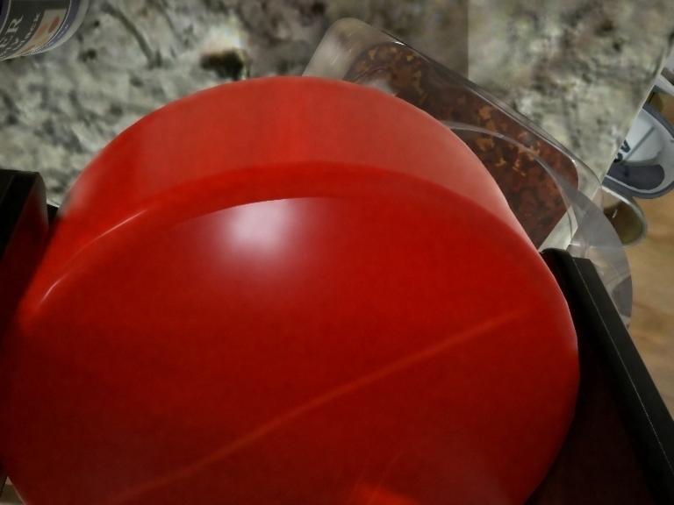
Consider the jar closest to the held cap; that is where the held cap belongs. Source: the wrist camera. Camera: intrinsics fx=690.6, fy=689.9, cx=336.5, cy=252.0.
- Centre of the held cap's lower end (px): x=288, y=304
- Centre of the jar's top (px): x=471, y=326
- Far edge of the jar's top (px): x=509, y=454
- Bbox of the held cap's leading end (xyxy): [42, 75, 513, 465]
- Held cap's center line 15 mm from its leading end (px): x=298, y=390
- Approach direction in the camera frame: [-0.08, -0.37, 0.93]
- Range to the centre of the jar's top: 10.7 cm
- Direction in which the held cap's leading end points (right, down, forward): [-0.12, -0.52, 0.84]
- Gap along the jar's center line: 15.3 mm
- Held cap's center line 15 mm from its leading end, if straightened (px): x=291, y=369
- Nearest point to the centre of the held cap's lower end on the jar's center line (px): x=502, y=380
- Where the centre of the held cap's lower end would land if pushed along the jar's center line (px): x=286, y=257
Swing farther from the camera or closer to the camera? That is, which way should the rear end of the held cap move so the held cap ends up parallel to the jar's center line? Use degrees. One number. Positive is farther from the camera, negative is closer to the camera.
-10
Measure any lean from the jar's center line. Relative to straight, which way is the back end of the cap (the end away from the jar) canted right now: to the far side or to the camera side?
Far side
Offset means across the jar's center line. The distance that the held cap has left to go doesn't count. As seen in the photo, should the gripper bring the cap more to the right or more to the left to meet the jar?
It should bring it more to the right.
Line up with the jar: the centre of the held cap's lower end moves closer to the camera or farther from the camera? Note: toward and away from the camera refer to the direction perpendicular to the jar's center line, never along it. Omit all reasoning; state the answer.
Farther
